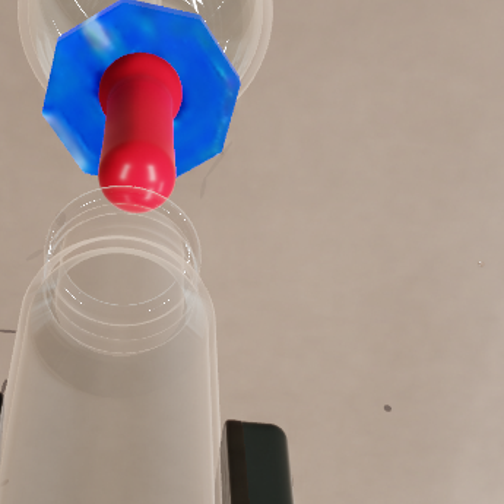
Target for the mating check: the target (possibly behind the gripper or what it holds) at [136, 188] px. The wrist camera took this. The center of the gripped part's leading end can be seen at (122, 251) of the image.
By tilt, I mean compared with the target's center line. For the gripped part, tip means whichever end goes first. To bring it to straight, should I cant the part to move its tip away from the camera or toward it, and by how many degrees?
Tip away from the camera, 3°

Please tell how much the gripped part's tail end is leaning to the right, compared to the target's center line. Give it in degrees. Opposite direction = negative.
0

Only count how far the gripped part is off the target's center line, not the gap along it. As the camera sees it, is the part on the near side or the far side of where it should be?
the far side

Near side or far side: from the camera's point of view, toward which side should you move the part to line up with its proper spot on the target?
Near side

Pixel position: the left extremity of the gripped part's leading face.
(44, 247)

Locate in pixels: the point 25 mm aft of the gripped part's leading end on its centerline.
(116, 349)

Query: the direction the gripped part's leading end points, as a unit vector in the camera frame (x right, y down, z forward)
[0.01, -0.47, 0.88]

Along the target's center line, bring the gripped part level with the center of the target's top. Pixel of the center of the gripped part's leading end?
(125, 204)
